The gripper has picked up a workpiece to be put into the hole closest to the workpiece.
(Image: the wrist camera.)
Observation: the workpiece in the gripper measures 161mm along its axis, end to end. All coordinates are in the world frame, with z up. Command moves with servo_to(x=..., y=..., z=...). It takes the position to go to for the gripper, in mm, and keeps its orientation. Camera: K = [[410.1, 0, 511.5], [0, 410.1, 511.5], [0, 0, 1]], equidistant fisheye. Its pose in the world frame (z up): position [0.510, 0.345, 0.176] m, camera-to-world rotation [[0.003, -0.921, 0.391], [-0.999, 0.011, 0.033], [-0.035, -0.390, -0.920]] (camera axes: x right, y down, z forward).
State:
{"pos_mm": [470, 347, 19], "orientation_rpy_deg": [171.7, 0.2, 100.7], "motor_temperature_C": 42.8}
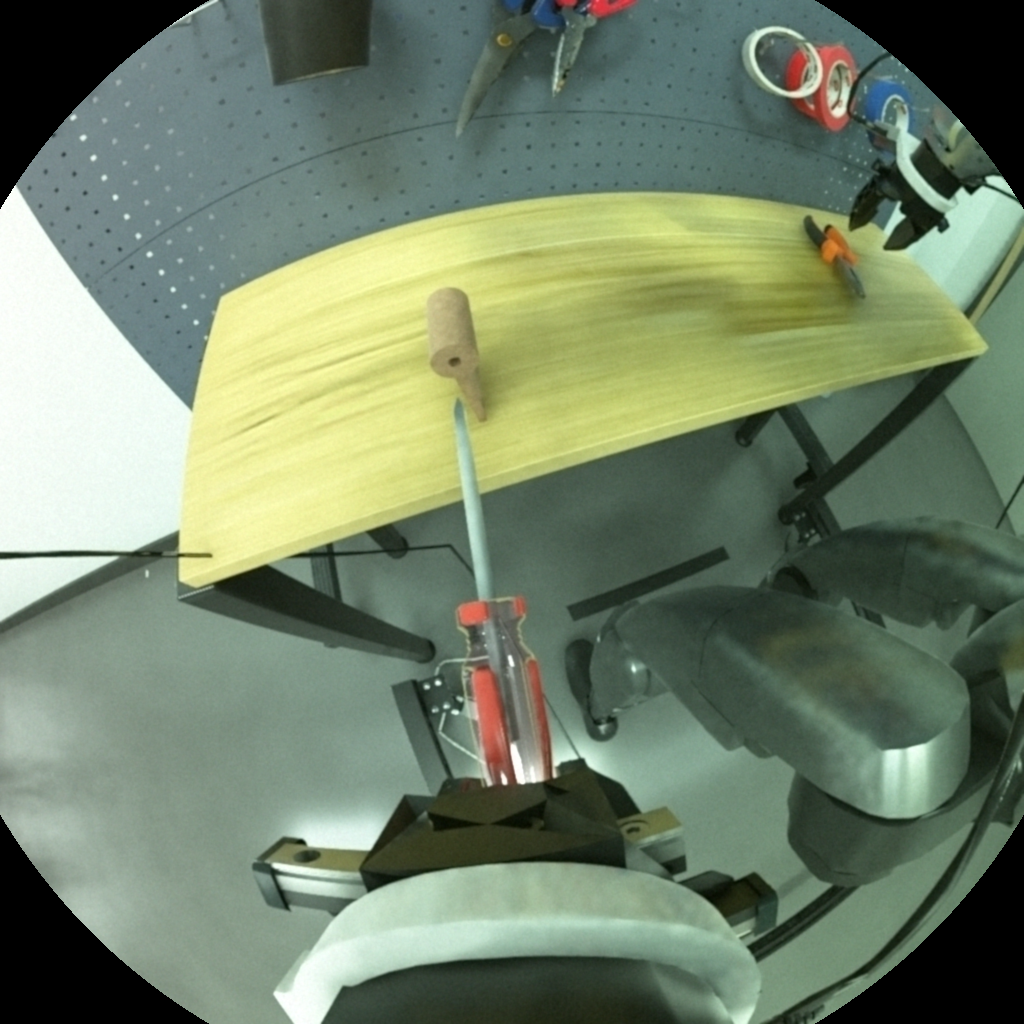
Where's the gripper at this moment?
[470, 347, 19]
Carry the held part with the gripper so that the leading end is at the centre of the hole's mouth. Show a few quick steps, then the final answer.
Now at [470, 347, 19]
Move by [20, 3, 0]
x: 470 + 20 = 490
y: 347 + 3 = 350
z: 19 + 0 = 19
Answer: servo_to(x=490, y=350, z=19)
